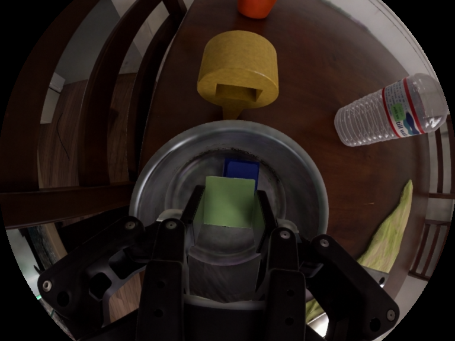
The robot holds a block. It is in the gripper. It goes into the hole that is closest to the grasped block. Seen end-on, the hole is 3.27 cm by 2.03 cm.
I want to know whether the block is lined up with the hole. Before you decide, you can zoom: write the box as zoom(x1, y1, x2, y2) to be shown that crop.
zoom(60, 40, 310, 290)
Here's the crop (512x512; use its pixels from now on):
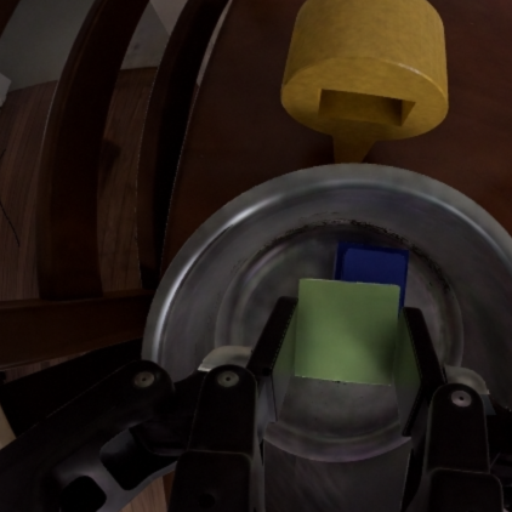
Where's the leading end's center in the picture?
(351, 282)
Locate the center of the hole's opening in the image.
(363, 108)
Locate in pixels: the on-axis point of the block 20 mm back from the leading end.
(347, 340)
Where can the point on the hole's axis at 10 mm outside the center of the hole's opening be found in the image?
(361, 132)
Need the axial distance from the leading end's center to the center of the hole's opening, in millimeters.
61.3
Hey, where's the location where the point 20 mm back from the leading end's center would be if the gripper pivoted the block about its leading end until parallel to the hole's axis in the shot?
(346, 340)
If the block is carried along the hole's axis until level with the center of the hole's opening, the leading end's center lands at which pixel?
(365, 114)
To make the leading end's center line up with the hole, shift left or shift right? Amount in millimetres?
0.6 mm left
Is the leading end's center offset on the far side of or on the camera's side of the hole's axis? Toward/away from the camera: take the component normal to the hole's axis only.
Far side
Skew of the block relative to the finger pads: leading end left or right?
Left
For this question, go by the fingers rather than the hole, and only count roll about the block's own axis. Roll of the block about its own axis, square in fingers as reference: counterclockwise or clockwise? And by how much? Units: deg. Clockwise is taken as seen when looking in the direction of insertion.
6° counterclockwise
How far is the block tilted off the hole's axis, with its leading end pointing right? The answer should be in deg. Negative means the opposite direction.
-1
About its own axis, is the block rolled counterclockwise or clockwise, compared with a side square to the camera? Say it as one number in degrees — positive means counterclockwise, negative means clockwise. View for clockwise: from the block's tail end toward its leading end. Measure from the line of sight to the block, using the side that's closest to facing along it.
5
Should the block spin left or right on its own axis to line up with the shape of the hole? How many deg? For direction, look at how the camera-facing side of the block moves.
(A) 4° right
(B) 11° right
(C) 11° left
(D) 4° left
B
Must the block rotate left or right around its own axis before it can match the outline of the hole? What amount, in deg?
11° right
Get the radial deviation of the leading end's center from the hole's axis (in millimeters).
5.0
